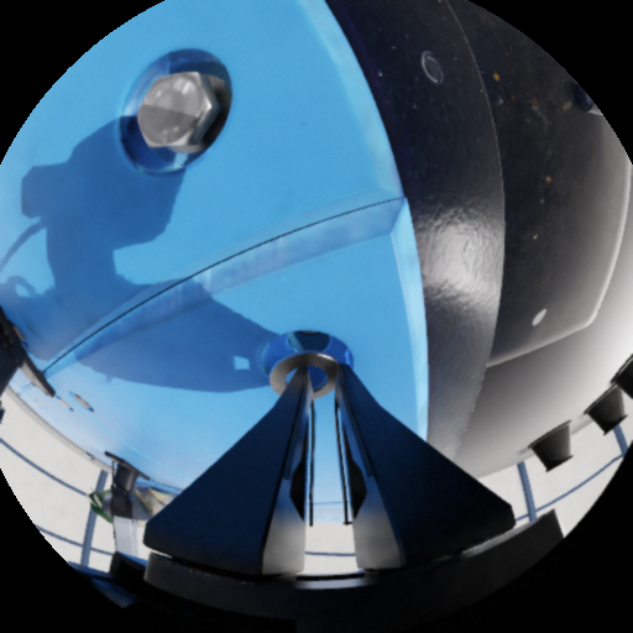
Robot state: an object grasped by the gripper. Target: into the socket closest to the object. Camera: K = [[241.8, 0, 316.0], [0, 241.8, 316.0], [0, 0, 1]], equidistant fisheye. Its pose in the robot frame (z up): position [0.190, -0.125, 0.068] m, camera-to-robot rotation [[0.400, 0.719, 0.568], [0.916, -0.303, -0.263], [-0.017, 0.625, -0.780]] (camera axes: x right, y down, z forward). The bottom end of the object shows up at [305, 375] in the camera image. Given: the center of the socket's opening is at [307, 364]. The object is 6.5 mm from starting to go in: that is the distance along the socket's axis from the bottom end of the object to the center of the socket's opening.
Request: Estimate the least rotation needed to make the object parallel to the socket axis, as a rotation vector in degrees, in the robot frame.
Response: [10, 0, 0]
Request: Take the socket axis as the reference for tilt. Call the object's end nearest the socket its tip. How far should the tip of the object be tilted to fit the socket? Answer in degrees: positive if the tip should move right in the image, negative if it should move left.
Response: +9°
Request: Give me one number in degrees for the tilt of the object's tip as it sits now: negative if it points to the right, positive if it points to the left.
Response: +9°
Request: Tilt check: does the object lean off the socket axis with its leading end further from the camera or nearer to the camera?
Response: further
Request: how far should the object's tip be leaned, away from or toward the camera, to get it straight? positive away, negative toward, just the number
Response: -4°
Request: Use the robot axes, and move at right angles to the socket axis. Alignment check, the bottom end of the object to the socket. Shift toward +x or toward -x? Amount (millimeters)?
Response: 0.6 mm +x
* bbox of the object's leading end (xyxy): [269, 349, 340, 397]
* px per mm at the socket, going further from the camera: 1.5
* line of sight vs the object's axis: 49°
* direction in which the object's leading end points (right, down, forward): [-0.15, -0.57, 0.81]
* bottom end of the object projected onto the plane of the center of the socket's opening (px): [306, 364]
